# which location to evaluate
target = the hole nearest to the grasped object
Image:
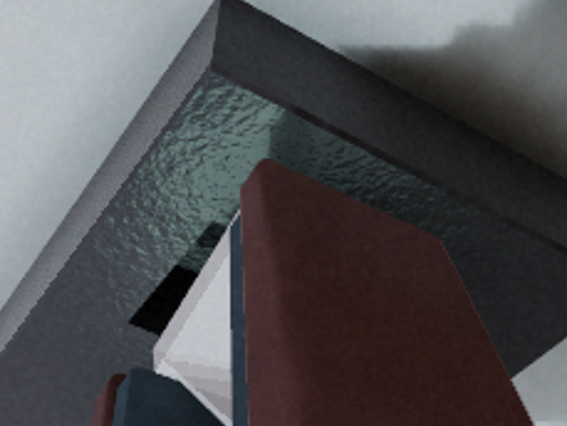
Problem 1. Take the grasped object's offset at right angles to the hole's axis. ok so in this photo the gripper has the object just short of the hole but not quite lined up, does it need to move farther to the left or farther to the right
farther to the left
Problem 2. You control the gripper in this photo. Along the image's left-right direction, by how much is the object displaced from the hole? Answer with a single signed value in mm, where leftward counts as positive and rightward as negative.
-4.4 mm
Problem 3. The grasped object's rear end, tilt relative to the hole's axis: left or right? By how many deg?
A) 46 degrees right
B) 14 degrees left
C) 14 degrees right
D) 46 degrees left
C
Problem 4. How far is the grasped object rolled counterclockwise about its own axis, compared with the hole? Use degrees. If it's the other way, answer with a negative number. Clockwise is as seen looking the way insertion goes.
4
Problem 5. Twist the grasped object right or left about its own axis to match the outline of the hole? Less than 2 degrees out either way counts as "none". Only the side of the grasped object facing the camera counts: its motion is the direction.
right
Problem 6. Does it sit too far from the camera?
No.
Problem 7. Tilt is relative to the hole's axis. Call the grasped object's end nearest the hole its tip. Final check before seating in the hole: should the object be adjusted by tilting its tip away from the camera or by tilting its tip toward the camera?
It should be adjusted by tilting its tip 2° toward the camera.
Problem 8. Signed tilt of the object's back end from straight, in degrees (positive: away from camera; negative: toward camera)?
-2°
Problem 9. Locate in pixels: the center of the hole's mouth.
(247, 308)
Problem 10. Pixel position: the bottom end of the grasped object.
(286, 298)
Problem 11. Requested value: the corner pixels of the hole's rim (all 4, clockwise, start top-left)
(212, 220), (373, 294), (277, 383), (127, 322)
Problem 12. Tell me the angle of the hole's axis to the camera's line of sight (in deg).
53 degrees
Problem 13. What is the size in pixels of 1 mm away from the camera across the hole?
5.3
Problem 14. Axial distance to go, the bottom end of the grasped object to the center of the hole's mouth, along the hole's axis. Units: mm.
7.1 mm
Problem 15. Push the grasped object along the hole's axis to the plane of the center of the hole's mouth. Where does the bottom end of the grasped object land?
(286, 247)
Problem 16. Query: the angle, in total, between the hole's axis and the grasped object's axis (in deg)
14 degrees
